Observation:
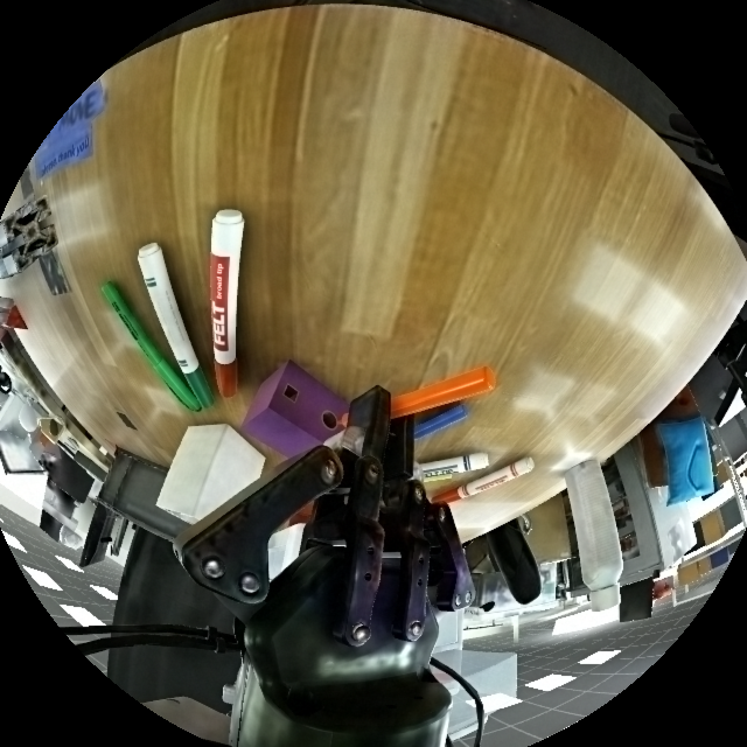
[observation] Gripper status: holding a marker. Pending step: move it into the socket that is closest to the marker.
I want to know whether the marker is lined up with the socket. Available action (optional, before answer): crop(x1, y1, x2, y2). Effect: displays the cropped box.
crop(280, 350, 400, 470)
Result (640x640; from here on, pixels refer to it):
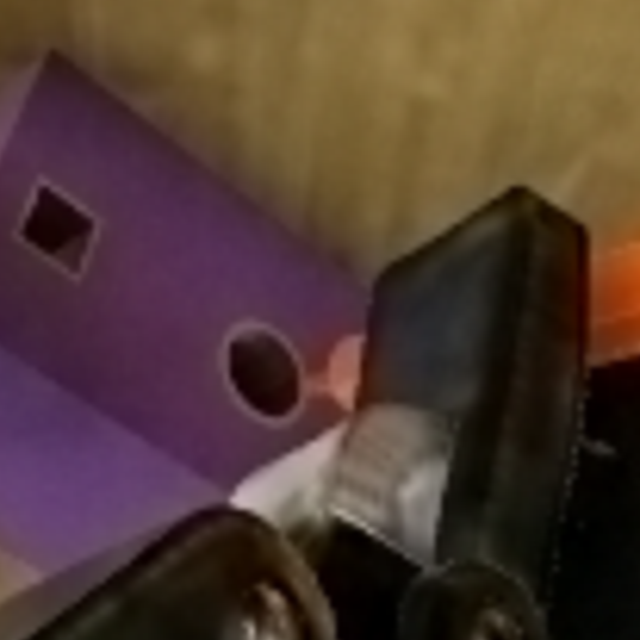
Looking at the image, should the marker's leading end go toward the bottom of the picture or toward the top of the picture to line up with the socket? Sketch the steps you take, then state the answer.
Leading end at (310, 388), socket at (264, 372)
Gap along the axis ≈ 8.4 mm
Pushed straight in, it lands at (263, 411)
Its miss has a component of 34.0 px toward the bottom of the picture
Scale that way ≈ 8.51 px/mm
Offset = 34.0 / 8.51 = 4.0 mm
So: up
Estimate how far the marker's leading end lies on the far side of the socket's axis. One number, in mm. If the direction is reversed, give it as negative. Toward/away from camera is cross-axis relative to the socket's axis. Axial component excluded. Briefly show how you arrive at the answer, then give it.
Leading end at (310, 388), socket at (264, 372)
Gap along the axis ≈ 8.4 mm
Pushed straight in, it lands at (263, 411)
Its miss has a component of 19.0 px nearer to the camera
Scale that way ≈ 5.9 px/mm
Offset = 19.0 / 5.9 = 3.2 mm
So: -3.2
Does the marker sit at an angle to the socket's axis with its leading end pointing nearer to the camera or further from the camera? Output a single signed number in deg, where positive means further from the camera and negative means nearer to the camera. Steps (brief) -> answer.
Leading end at (310, 388)
30 mm back along its center line: (481, 340)
If it were straight, that would be at (506, 290)
The difference has a component of 38.1 px nearer to the camera
At about 5.79 px/mm, that's 38.1 / 5.79 = 6.6 mm
Its rear end leans asin(6.6 / 30) = 13° that way, so its leading end points further from the camera
So: 13
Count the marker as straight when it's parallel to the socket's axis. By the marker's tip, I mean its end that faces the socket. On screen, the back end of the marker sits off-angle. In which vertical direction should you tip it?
Up
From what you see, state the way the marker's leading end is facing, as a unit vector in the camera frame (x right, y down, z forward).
[-0.65, 0.29, 0.70]
